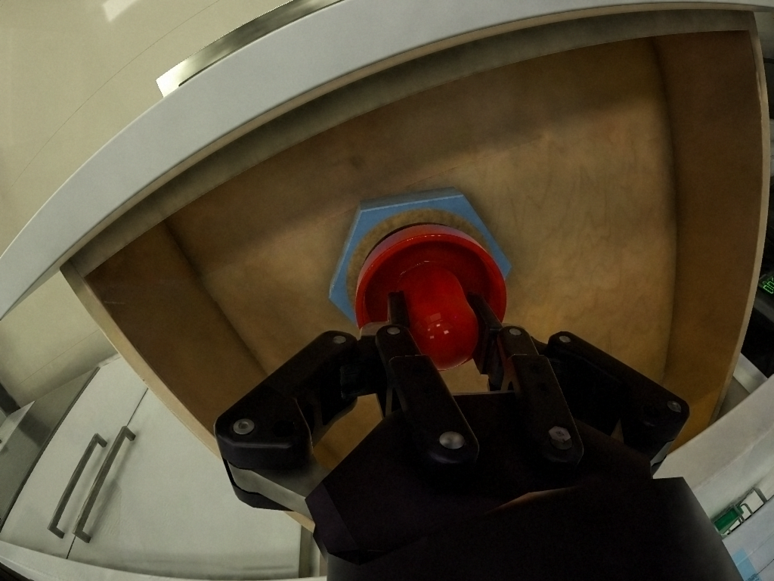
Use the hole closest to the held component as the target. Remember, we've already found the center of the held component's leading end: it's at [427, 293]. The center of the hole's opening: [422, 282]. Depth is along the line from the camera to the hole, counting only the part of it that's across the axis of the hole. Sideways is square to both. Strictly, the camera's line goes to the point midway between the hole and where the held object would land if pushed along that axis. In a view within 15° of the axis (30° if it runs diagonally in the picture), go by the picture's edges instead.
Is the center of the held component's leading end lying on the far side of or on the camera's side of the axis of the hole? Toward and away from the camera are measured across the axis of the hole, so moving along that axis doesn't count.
camera's side
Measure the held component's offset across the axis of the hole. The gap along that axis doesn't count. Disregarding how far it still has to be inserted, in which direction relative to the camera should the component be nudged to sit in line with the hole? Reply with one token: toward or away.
away
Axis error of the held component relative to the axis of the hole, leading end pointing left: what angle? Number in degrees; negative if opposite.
-1
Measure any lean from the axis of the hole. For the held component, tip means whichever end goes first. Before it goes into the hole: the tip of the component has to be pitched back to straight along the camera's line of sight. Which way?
Toward the lens
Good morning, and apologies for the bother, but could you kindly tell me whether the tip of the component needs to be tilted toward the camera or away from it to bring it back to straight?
Toward
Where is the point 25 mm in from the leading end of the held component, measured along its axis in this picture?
[434, 314]
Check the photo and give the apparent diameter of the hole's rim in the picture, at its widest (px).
124
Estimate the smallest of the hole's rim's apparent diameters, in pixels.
110
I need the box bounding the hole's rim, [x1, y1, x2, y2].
[359, 222, 482, 334]
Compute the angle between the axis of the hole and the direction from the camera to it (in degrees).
28
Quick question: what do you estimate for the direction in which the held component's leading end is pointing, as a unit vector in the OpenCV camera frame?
[-0.03, -0.39, 0.92]
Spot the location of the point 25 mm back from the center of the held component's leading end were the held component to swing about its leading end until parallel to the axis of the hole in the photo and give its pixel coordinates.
[437, 318]
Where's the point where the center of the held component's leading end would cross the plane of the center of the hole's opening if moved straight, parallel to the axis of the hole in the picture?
[419, 271]
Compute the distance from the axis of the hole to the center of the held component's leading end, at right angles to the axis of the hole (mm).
7.7
